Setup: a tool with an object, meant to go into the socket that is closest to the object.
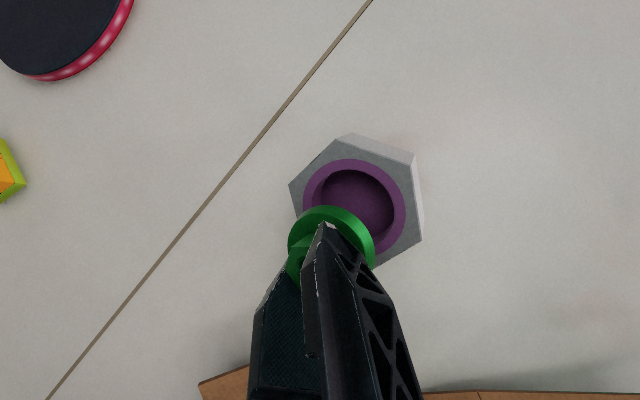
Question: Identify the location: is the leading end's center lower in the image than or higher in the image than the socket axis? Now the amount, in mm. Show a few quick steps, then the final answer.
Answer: Leading end at (330,248), socket at (350,211)
Gap along the axis ≈ 20.8 mm
Pushed straight in, it lands at (343,230)
Its miss has a component of 19.9 px down in the image
Scale that way ≈ 1.77 px/mm
Offset = 19.9 / 1.77 = 11.2 mm
Answer: lower, 11.2 mm

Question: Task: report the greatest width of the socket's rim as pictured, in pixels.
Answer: 85 px

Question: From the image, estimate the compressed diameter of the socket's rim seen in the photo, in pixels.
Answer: 76 px

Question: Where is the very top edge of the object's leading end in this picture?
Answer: (332,205)

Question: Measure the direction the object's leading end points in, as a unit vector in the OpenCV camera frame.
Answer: [0.43, -0.23, 0.87]

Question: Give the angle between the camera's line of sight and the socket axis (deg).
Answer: 26°
